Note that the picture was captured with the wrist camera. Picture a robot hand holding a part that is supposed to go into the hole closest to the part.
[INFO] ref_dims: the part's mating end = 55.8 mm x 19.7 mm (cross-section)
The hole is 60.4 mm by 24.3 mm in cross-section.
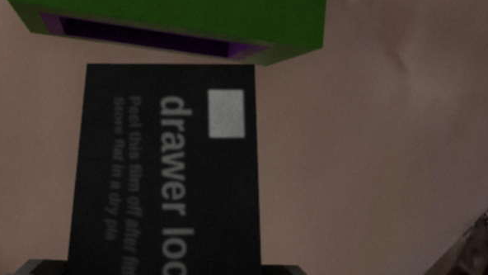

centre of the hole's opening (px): (154, 39)
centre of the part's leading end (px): (170, 66)
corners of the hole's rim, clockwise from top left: (58, 16), (252, 45), (227, 57), (64, 34)
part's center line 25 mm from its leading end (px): (168, 139)
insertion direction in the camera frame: [0.10, -0.99, 0.08]
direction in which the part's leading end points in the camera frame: [0.02, -1.00, 0.09]
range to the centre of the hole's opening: 13.7 cm
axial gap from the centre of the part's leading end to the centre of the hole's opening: 7.9 mm
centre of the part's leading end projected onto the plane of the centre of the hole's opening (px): (173, 44)

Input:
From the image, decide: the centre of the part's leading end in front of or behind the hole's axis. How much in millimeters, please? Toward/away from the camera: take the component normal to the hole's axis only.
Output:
behind, 3.5 mm

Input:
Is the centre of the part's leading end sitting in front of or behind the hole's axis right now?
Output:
behind

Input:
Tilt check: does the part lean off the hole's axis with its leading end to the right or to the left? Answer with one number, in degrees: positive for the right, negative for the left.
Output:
-5

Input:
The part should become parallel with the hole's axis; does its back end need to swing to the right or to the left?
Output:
left

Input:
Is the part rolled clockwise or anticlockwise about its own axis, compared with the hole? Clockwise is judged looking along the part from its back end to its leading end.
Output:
anticlockwise
